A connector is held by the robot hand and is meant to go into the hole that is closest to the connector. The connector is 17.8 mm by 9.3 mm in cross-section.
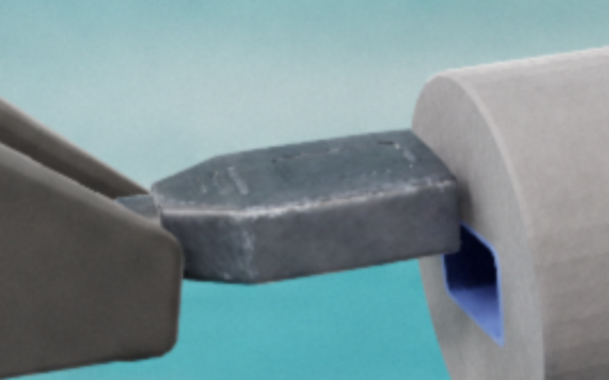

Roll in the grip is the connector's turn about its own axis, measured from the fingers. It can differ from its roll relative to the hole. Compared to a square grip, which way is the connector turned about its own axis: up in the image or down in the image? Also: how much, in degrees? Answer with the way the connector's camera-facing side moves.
Down, 11 degrees
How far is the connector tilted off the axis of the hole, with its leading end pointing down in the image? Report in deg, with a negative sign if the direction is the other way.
+1
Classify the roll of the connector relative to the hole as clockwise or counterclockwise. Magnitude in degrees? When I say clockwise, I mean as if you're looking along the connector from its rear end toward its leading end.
Clockwise, 7 degrees
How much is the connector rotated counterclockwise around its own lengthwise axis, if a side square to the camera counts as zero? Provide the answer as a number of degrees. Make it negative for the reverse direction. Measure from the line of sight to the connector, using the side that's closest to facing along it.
-23
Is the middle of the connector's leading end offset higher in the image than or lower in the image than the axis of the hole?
Higher
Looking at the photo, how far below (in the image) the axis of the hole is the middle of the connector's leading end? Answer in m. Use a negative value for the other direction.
-0.0100
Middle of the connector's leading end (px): (437, 187)
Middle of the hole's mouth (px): (469, 272)
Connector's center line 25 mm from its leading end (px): (214, 222)
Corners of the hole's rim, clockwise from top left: (438, 205), (494, 251), (502, 344), (447, 290)
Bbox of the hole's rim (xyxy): [438, 205, 502, 344]
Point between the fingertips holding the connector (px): (142, 238)
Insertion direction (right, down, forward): [0.92, -0.23, 0.32]
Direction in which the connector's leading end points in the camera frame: [0.92, -0.21, 0.33]
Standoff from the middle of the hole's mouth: 0.0015 m
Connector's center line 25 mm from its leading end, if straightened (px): (214, 226)
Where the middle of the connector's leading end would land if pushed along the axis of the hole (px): (450, 185)
